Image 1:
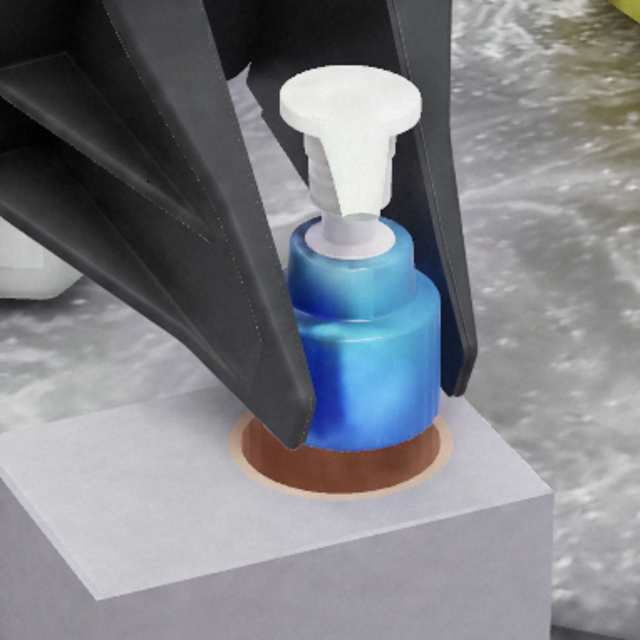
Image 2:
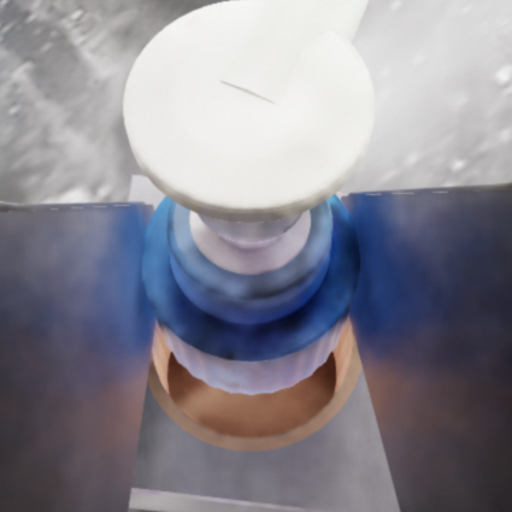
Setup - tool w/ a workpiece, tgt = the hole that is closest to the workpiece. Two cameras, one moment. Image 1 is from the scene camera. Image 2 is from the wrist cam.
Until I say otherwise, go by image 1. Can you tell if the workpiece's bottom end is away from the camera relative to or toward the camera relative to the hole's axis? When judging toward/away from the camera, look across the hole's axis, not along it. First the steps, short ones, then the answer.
Image 1: leading end at (349, 407), hole at (340, 442)
Image 2: leading end at (252, 301), hole at (251, 333)
Let g be the gap along the axis, d the offset away from image 1's camera, and s the offset to the right in image 1
s ≈ 1.4 mm
In image 1 it looks 5.7 mm out along the axis: 0.86 g + 0.5 d = 5.7
In image 2 it looks 5.1 mm out along the axis: 0.28 g - 0.83 d + 0.48 s = 5.1
Solving: g = 8.1 mm, d = -2.6 mm
=> toward

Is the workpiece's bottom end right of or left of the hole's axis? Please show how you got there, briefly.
Leading end at (349, 407), hole at (340, 442)
Gap along the axis ≈ 8.1 mm
Pushed straight in, it lands at (349, 449)
Its miss has a component of 8.5 px right
Scale that way ≈ 5.96 px/mm
Offset = 8.5 / 5.96 = 1.4 mm
=> right

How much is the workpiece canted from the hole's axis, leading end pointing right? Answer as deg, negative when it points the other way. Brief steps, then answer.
Leading end at (349, 407)
50 mm back along its center line: (351, 139)
If it were straight, that would be at (350, 140)
The difference has a component of 1.5 px right
At about 6.19 px/mm, that's 1.5 / 6.19 = 0.2 mm
Its tail end leans asin(0.2 / 50) = 0° that way
=> 0

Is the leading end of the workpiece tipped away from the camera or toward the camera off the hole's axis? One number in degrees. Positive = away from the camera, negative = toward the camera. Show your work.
If it were straight, the workpiece would be seen about 60° from end-on
It's seen about 60° from end-on
Its tail end leans 60 - 60 = 0°
=> 0

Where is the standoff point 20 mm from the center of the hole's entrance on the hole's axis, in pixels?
(341, 338)

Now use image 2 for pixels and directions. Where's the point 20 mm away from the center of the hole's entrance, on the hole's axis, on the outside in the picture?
(251, 292)

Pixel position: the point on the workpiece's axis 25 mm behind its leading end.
(251, 237)

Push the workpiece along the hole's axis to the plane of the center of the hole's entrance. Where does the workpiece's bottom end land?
(251, 316)

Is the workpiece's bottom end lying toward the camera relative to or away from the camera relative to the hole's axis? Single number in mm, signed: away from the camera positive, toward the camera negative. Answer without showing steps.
+2.9

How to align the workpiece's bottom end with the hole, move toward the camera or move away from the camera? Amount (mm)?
toward, 2.9 mm
